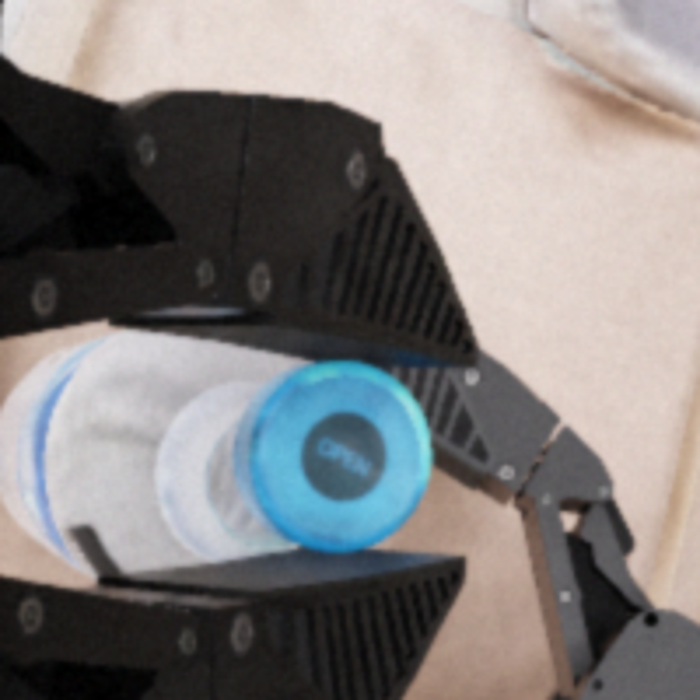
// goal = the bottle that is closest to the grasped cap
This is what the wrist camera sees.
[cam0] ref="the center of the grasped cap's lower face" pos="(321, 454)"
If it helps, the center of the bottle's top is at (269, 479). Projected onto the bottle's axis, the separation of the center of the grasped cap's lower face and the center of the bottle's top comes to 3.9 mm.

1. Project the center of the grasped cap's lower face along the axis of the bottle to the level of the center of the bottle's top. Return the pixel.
(314, 453)

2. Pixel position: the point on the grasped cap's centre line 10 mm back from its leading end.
(334, 455)

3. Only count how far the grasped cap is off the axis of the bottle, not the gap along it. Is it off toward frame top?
Yes

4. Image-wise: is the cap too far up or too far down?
Too far up

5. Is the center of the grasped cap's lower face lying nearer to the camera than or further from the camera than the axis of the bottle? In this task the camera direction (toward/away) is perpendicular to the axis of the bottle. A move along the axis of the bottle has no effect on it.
Further

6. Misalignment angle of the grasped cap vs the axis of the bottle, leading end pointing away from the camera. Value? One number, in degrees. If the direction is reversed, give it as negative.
7
